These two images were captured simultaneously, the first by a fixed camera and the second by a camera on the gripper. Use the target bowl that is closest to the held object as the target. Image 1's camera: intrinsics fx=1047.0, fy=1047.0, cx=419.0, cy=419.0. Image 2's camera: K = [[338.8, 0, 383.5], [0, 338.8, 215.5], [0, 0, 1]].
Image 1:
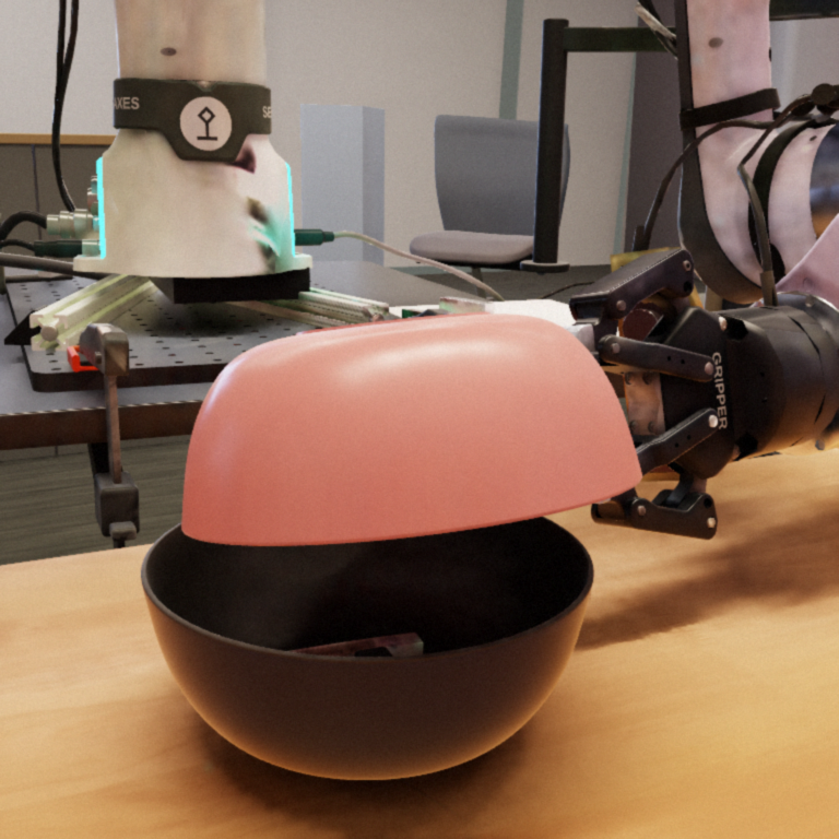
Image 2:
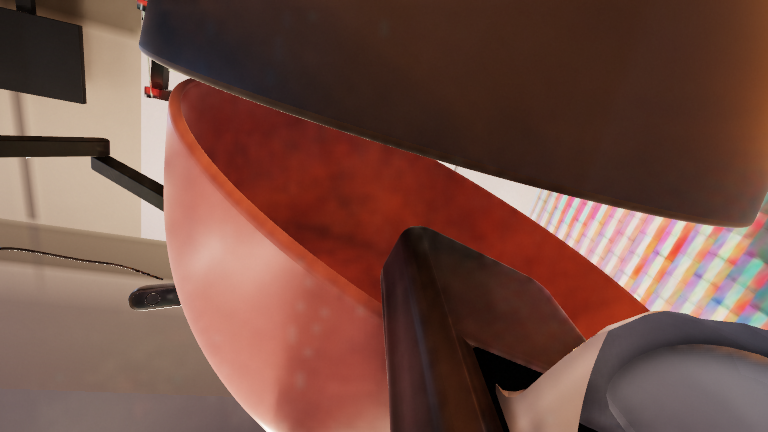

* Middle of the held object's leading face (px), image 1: (412, 498)
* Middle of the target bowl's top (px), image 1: (369, 553)
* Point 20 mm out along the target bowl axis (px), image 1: (370, 504)
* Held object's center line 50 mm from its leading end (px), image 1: (397, 365)
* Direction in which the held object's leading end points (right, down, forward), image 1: [0.11, 0.99, 0.06]
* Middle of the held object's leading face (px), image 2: (448, 196)
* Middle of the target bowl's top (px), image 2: (434, 118)
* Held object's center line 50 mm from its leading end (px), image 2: (382, 302)
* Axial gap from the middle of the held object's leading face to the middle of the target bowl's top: 23 mm
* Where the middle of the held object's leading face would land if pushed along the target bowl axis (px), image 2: (471, 130)
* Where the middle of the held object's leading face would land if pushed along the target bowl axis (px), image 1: (411, 556)
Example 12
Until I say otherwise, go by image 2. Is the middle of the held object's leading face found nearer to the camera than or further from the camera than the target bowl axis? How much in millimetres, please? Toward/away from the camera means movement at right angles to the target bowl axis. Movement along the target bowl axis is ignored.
Nearer, 9 mm
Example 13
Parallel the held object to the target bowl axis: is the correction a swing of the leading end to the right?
No
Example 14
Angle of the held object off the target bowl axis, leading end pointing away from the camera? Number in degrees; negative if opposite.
4
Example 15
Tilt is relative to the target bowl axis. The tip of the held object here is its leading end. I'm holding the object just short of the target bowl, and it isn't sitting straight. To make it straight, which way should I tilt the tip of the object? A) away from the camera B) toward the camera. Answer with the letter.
B
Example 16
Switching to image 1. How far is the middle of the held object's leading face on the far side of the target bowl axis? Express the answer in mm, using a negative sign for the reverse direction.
-2
